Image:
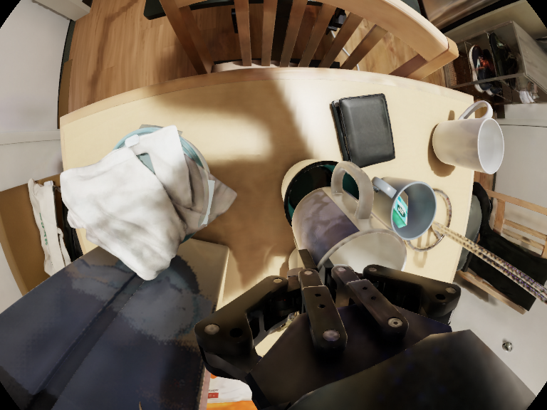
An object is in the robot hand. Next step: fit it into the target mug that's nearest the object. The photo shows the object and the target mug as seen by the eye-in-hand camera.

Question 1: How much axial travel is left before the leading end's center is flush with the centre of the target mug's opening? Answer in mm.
Can't tell exactly from this far: about 26 to 54 mm. A closer look would help.

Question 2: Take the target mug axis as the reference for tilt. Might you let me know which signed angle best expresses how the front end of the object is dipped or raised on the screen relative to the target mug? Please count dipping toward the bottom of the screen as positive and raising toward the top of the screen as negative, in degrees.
-8°

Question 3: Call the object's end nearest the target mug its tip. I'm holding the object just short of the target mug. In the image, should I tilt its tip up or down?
Down

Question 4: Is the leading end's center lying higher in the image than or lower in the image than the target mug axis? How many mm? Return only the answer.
9 mm lower

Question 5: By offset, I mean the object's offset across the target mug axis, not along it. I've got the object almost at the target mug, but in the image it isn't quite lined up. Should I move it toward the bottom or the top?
top
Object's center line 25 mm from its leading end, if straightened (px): [333, 228]
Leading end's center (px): [326, 219]
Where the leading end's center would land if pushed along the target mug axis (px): [318, 211]

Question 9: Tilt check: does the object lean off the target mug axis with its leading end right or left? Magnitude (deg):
3° left
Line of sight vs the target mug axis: 22°
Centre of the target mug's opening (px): [327, 203]
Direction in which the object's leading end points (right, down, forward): [-0.09, -0.38, 0.92]
